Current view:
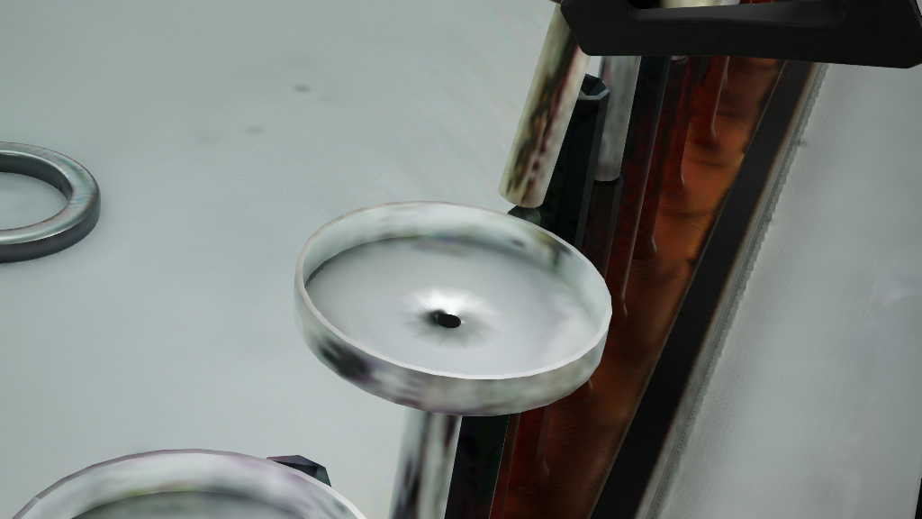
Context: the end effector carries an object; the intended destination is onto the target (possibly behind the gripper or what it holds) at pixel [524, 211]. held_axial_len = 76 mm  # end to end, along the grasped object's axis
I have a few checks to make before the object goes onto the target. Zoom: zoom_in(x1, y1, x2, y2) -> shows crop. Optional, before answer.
zoom_in(450, 90, 600, 240)
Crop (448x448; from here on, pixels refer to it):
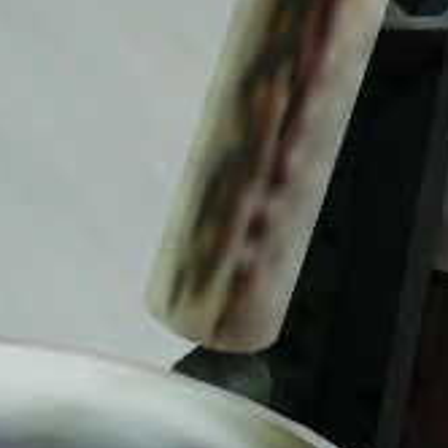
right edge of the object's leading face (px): (278,333)
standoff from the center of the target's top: 3 mm

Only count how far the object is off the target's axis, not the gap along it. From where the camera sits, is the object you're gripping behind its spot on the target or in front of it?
Behind
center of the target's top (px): (223,363)
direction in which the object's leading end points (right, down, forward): [-0.25, 0.83, 0.50]

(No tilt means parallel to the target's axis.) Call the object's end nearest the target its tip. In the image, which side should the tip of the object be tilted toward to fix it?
Right

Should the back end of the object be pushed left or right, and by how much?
Left, 8°
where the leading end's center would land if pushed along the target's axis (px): (206,347)
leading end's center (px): (211,314)
